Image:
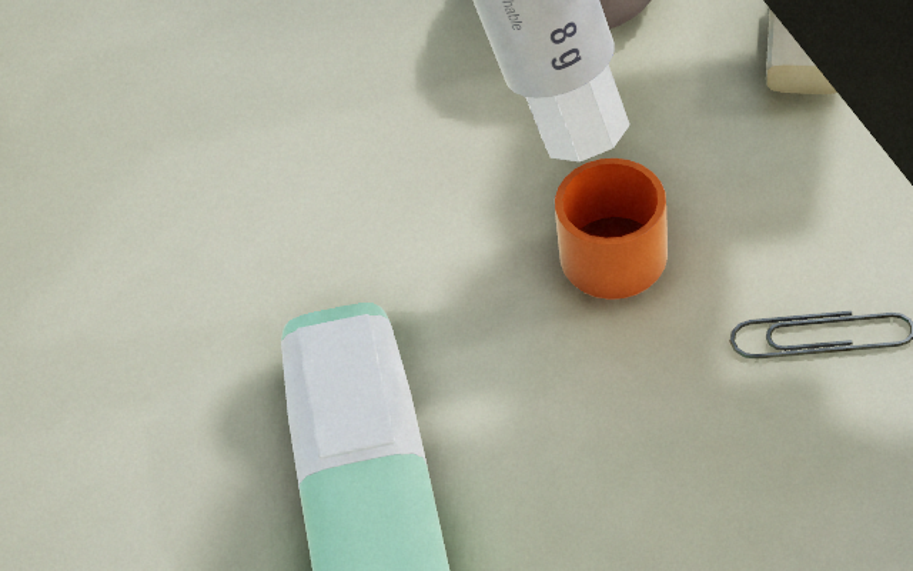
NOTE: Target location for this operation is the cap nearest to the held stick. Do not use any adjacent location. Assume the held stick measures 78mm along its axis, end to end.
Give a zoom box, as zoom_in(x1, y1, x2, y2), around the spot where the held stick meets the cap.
zoom_in(370, 0, 740, 370)
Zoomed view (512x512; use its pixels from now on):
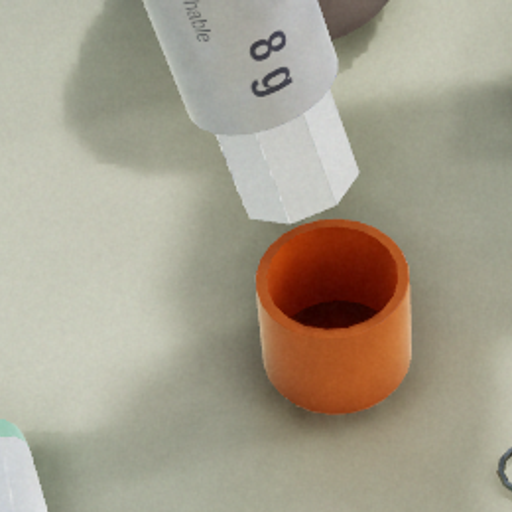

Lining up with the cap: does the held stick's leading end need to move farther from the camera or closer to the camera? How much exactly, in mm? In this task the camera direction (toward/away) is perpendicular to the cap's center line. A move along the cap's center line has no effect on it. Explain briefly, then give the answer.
Leading end at (298, 182), cap at (332, 277)
Gap along the axis ≈ 19.4 mm
Pushed straight in, it lands at (305, 274)
Its miss has a component of 5.3 px farther from the camera
Scale that way ≈ 5.6 px/mm
Offset = 5.3 / 5.6 = 0.9 mm
Final answer: 0.9 mm closer

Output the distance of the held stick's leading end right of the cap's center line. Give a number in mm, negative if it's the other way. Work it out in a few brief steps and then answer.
Leading end at (298, 182), cap at (332, 277)
Gap along the axis ≈ 19.4 mm
Pushed straight in, it lands at (305, 274)
Its miss has a component of 26.6 px left
Scale that way ≈ 7.19 px/mm
Offset = 26.6 / 7.19 = 3.7 mm
Final answer: -3.7

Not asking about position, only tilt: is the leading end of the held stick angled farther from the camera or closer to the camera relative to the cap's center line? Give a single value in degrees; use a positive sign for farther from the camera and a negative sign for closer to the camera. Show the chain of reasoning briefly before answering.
Leading end at (298, 182)
20 mm back along its center line: (254, 64)
If it were straight, that would be at (290, 78)
The difference has a component of 22.1 px farther from the camera
At about 5.73 px/mm, that's 22.1 / 5.73 = 3.9 mm
Its back end leans asin(3.9 / 20) = 11° that way, so its leading end points closer to the camera
Final answer: -11

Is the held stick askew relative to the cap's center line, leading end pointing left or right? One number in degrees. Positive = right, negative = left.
13

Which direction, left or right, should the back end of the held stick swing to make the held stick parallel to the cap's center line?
right
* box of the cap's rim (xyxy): [266, 226, 398, 329]
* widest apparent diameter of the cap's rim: 132 px
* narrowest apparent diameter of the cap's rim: 102 px
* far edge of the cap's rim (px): (328, 226)
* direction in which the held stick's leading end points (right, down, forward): [0.33, 0.70, 0.63]
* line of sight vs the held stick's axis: 54 degrees
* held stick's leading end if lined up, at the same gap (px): (326, 185)
